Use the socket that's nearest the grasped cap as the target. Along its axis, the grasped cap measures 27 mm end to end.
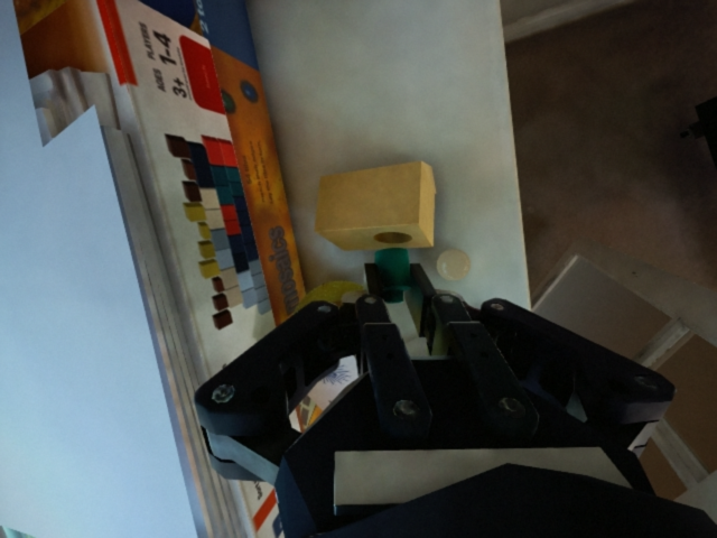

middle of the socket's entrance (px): [392, 238]
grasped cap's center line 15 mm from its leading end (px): [392, 279]
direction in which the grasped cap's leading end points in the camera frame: [-0.02, -0.98, 0.22]
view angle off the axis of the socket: 71°
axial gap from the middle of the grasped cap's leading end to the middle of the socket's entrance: 5.6 mm
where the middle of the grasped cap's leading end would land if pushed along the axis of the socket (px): [391, 241]
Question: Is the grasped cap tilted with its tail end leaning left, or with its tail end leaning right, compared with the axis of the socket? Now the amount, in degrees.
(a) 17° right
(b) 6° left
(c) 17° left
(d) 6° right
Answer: d
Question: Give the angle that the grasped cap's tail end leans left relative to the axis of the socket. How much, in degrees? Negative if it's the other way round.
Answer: -6
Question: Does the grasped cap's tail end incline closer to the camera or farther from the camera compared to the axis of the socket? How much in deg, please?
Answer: 1° farther
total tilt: 6°
